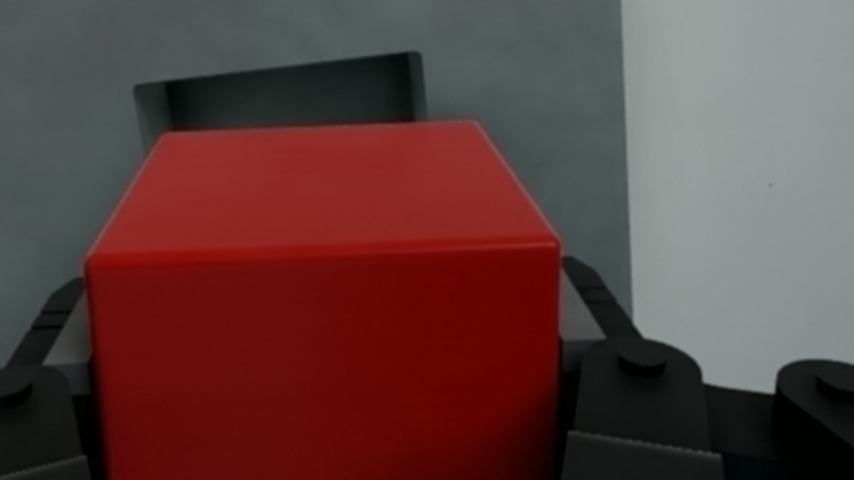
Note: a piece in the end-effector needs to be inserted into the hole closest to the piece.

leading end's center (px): (326, 271)
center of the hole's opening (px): (295, 203)
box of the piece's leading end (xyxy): [160, 118, 478, 413]
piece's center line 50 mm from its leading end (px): (332, 460)
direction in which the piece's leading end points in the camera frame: [-0.04, -0.25, 0.97]

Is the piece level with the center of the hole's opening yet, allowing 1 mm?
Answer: no
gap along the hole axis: 24.2 mm
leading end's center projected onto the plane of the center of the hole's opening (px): (324, 218)
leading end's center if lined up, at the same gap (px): (292, 253)
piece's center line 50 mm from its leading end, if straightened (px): (330, 460)

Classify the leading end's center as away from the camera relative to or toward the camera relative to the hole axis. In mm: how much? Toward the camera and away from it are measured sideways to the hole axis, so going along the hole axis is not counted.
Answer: away, 3.0 mm

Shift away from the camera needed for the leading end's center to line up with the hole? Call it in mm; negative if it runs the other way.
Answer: -3.0

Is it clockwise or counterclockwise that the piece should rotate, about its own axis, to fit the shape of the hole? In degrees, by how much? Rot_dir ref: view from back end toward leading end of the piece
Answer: counterclockwise, 5°

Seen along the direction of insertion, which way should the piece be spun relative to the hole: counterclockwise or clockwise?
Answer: It should be spun counterclockwise.
